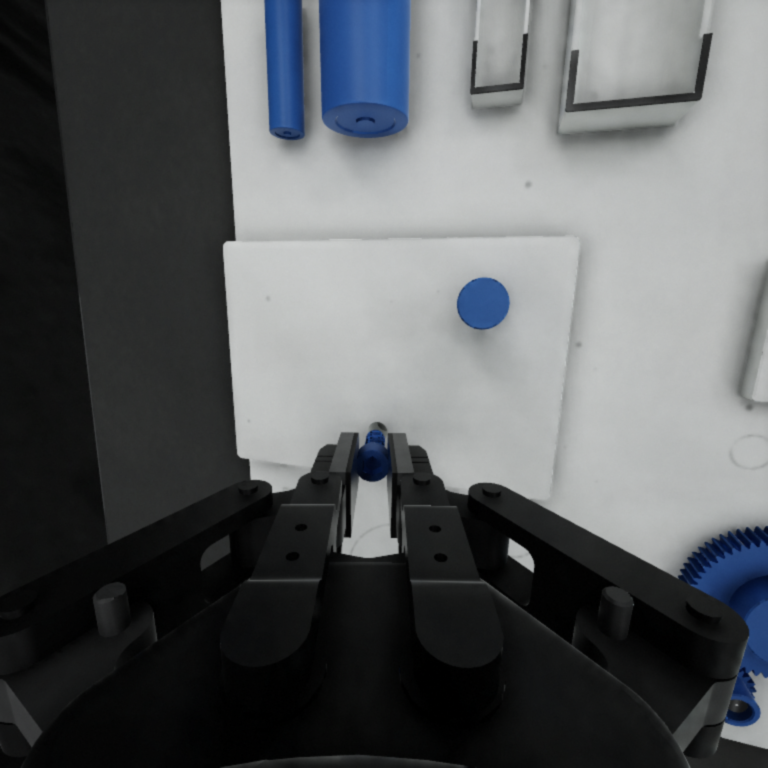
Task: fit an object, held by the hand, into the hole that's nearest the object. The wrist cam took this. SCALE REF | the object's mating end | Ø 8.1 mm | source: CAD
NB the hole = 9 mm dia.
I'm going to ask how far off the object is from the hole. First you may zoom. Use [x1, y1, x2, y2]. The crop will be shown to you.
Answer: [300, 390, 400, 490]
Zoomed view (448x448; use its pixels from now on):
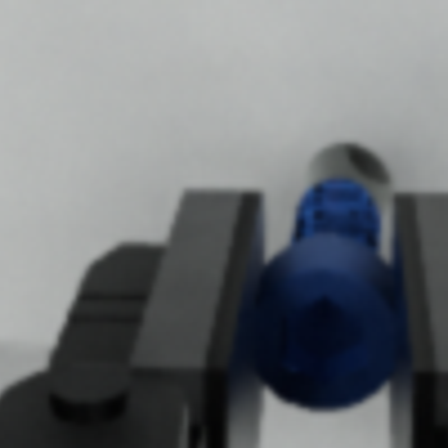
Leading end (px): (338, 217)
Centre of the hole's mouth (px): (347, 186)
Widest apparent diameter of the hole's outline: 89 px
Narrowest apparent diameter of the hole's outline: 80 px
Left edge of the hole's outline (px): (305, 182)
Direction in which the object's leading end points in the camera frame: [0.02, -0.23, 0.97]
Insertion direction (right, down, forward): [0.27, -0.21, 0.94]
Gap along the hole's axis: 9 mm
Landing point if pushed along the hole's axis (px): (363, 187)
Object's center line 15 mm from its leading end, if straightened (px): (290, 275)
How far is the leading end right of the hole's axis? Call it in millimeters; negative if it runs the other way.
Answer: +2
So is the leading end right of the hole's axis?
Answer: Yes
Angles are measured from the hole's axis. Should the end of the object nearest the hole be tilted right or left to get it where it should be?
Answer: right
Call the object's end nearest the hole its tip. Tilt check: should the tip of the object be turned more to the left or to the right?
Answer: right
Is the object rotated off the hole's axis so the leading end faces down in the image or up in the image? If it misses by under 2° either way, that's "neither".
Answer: neither
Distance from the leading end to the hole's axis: 2 mm
